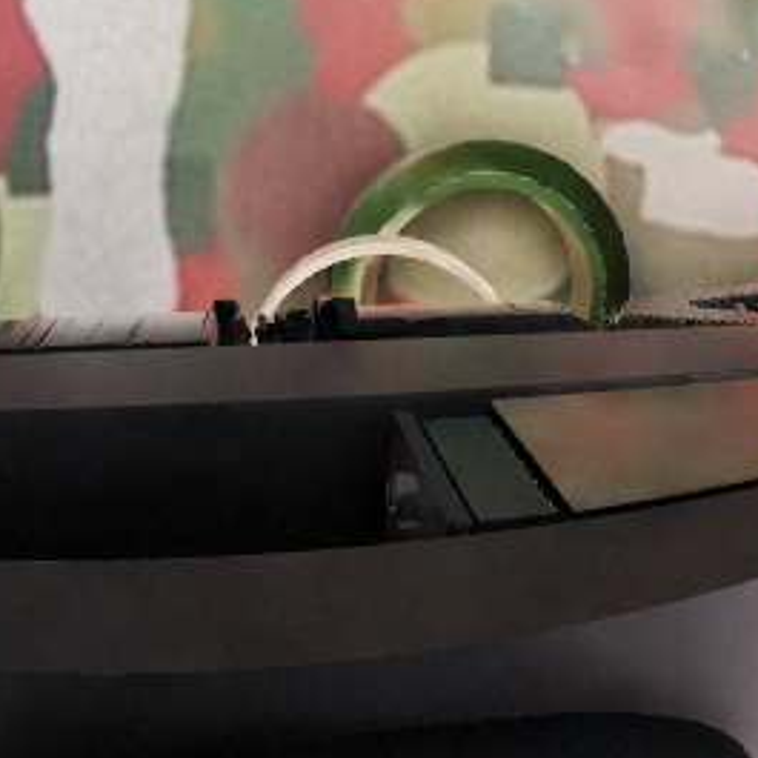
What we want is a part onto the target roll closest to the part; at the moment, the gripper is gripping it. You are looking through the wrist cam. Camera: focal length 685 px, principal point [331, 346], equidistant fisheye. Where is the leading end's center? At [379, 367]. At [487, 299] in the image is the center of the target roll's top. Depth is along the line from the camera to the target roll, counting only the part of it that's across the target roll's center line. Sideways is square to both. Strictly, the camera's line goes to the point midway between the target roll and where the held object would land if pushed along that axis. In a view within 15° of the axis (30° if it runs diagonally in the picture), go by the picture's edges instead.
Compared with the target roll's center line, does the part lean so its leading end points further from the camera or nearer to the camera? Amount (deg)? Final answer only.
Further, 4°
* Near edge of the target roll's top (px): [423, 150]
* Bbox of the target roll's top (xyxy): [327, 138, 633, 444]
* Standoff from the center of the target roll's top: 9 mm
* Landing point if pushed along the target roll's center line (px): [377, 352]
